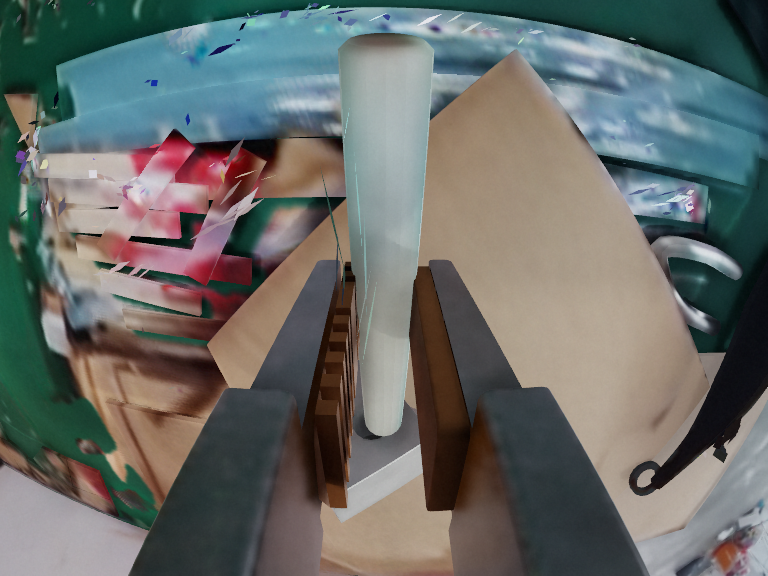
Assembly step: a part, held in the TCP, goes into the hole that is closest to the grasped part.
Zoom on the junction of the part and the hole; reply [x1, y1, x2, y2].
[320, 340, 440, 460]
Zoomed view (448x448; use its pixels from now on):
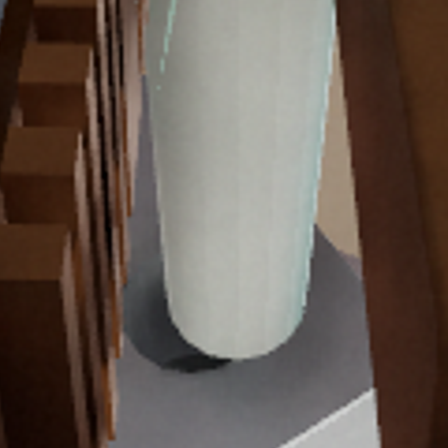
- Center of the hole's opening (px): [191, 308]
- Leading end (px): [236, 300]
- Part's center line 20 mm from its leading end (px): [237, 183]
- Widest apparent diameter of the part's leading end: 138 px
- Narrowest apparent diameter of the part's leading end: 123 px
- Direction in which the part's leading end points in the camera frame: [0.00, 0.67, 0.74]
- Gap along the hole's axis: 2 mm
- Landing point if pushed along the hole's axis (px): [236, 313]
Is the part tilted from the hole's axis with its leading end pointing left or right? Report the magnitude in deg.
0°
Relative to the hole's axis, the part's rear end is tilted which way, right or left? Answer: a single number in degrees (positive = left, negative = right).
0
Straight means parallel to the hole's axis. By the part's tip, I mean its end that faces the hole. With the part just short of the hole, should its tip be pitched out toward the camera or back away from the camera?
Out toward the camera
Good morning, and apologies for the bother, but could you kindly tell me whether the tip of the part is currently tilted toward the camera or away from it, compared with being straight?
Away
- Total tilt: 3°
